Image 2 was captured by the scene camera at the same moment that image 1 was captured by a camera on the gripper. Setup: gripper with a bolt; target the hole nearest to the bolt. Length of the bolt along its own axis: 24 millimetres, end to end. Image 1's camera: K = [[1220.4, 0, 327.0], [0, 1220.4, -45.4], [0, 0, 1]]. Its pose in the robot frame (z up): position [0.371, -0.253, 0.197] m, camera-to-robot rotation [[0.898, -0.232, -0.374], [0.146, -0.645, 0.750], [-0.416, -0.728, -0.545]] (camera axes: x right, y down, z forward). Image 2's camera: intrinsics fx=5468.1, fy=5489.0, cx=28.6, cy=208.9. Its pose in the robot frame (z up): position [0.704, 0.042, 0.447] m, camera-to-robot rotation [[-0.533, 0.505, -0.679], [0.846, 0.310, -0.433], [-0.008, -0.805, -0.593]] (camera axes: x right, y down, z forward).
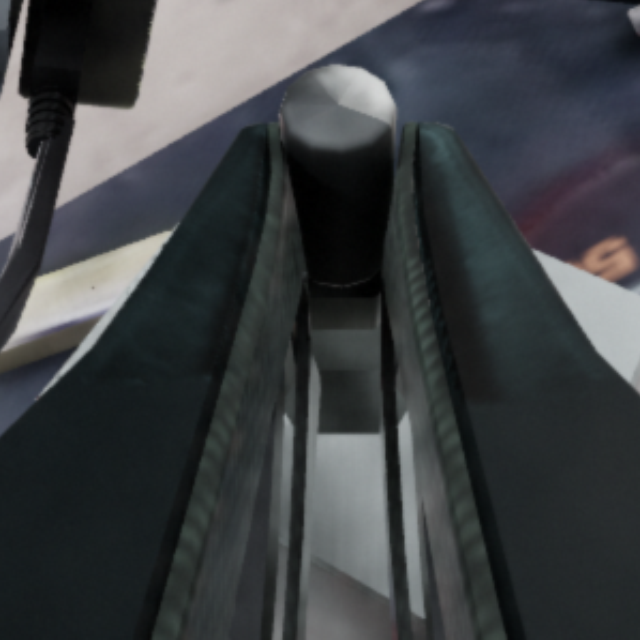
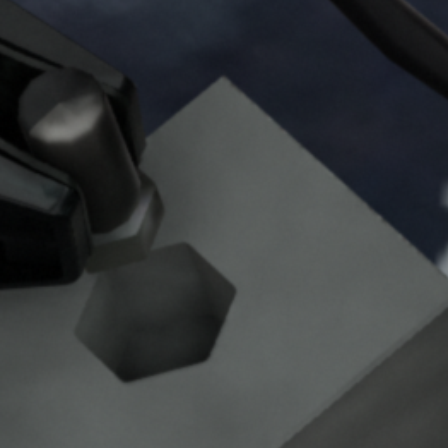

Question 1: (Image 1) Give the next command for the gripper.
It's lined up and straight, so slide it straight in.
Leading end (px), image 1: [339, 285]
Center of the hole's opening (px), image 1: [343, 361]
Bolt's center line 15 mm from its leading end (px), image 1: [340, 178]
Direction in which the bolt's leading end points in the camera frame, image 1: [0.00, 0.75, 0.66]
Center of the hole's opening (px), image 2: [155, 311]
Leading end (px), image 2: [112, 230]
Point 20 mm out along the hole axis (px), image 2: [115, 207]
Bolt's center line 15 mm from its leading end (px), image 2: [78, 152]
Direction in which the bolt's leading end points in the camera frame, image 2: [0.24, 0.52, 0.82]
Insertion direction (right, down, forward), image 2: [0.22, 0.54, 0.81]
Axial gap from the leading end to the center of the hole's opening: 14.9 mm
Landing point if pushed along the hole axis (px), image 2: [142, 308]
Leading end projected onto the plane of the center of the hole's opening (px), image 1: [342, 375]
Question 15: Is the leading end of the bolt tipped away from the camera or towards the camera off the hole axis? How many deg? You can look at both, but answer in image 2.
0.5° away
